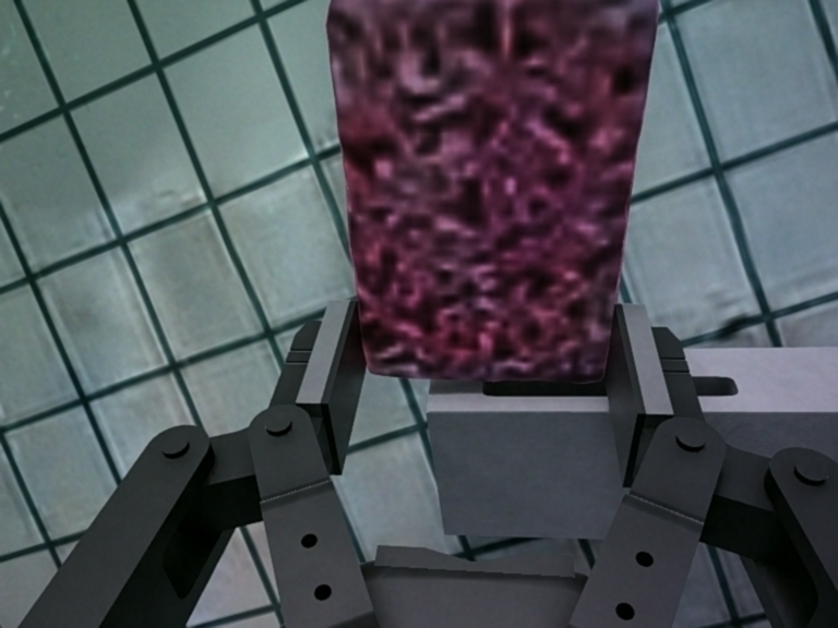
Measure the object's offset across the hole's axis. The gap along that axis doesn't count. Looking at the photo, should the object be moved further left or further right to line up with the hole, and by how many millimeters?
Further right, 29.9 mm

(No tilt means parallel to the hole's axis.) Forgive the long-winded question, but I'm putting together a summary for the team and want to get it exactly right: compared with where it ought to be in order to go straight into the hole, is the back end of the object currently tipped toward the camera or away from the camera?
Away

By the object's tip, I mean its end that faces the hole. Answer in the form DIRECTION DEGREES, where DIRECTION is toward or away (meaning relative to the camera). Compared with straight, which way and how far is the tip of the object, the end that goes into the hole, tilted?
toward 4.7

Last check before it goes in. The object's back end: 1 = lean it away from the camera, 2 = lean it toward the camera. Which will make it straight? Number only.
2

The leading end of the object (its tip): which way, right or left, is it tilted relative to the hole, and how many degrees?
Left, 2.9°

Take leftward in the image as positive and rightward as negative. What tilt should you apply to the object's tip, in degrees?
-2.9°
